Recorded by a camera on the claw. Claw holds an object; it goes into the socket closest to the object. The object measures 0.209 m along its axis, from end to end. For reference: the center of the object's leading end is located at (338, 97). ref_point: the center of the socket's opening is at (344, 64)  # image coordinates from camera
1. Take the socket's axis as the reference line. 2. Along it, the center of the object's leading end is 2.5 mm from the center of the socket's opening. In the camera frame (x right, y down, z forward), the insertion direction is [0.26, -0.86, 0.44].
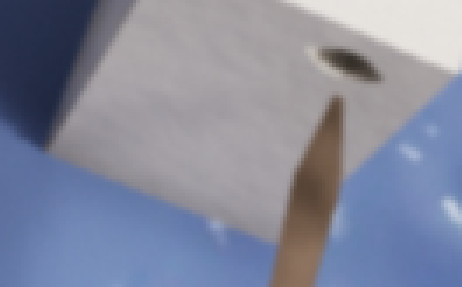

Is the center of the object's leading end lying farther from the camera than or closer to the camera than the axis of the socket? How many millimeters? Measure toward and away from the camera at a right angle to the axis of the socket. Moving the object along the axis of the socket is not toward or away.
Farther, 3 mm

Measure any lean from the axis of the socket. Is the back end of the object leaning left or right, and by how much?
Right, 2.0°

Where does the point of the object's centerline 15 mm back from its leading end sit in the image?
(307, 223)

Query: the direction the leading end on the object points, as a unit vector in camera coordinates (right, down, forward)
[0.23, -0.86, 0.46]

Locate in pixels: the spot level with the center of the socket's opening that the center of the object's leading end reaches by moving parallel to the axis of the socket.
(344, 77)
